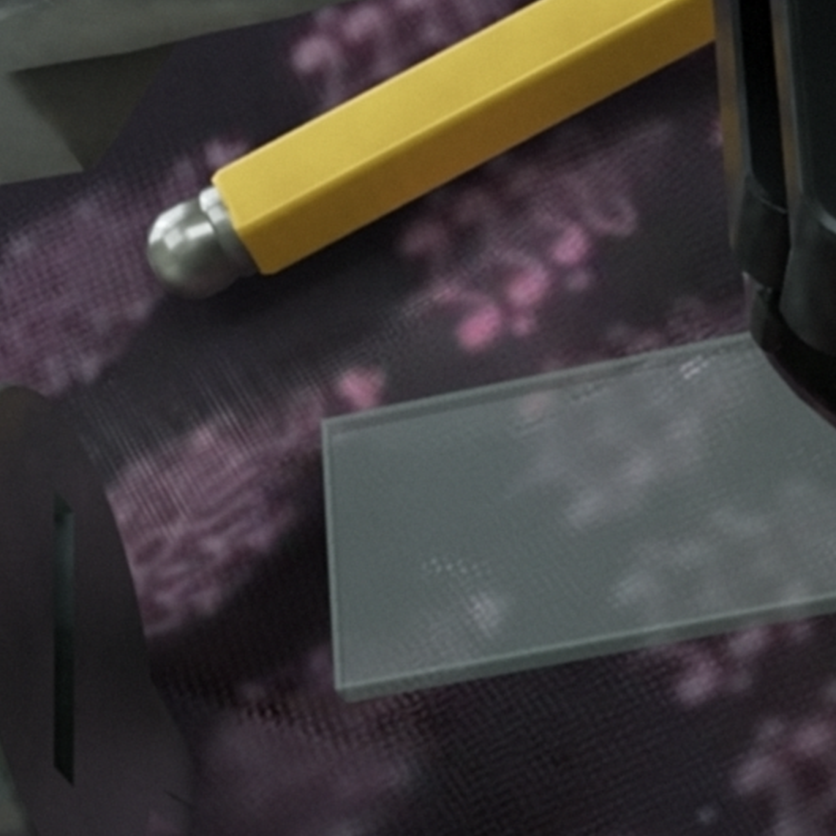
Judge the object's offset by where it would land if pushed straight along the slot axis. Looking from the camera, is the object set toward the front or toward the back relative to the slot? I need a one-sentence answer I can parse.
It is set toward the front.
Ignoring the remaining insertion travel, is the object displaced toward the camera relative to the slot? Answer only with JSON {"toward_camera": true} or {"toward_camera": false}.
{"toward_camera": true}
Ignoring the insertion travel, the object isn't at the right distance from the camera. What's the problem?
It's too close to the camera.
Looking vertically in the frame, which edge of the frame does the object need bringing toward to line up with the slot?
The bottom edge
